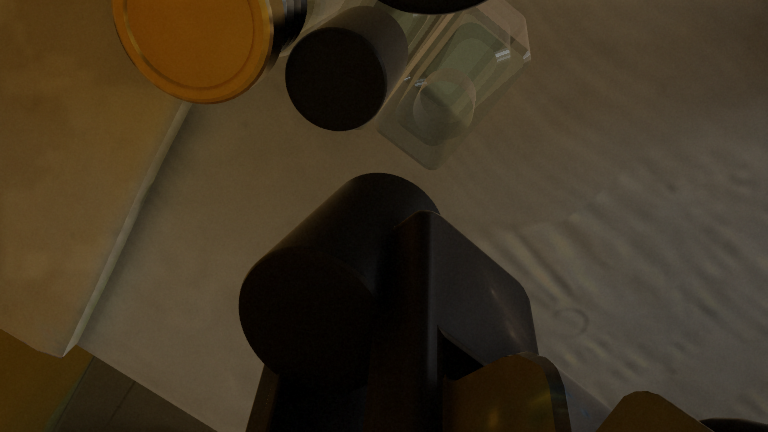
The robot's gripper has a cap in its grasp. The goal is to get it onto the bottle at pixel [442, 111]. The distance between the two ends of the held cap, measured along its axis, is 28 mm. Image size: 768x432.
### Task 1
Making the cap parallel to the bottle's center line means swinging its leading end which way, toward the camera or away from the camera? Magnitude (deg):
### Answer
1 deg toward
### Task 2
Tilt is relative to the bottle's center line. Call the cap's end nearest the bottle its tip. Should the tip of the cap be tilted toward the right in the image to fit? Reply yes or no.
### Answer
no
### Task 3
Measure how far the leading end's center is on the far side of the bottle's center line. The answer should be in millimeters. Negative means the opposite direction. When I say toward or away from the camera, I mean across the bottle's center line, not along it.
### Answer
7.9
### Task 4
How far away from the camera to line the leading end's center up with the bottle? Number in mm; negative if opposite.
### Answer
-7.9
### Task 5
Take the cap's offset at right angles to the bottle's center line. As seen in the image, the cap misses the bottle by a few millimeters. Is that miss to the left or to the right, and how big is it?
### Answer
To the left, 2.6 mm
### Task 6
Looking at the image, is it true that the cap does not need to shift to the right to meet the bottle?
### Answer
No
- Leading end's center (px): (384, 232)
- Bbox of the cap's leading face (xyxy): [326, 172, 445, 287]
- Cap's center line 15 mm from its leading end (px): (349, 277)
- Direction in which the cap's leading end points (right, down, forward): [0.31, -0.37, 0.88]
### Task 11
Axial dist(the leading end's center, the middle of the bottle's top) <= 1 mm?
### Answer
No
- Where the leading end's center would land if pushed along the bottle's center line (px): (419, 141)
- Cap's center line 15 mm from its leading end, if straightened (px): (363, 285)
